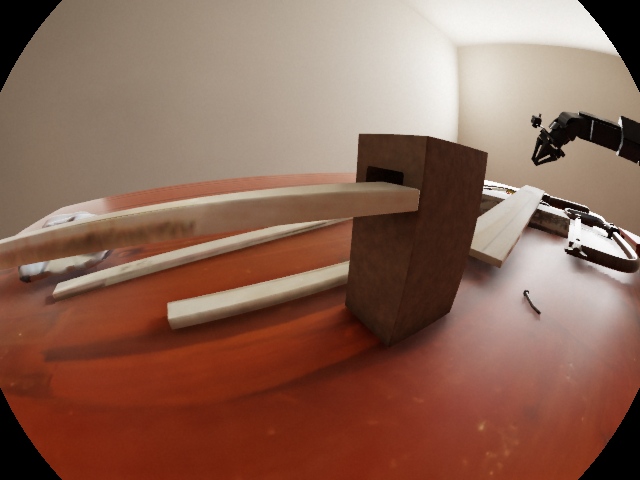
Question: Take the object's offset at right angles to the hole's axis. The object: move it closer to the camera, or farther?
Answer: Farther
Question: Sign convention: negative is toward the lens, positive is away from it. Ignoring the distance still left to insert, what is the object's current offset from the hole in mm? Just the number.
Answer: -8
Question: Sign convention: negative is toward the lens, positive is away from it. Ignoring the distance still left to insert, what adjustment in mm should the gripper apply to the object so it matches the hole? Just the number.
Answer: 8
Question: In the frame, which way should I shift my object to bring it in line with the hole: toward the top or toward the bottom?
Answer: top
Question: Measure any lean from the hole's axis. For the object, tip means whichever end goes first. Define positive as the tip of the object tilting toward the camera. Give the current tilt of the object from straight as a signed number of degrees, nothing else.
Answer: 3
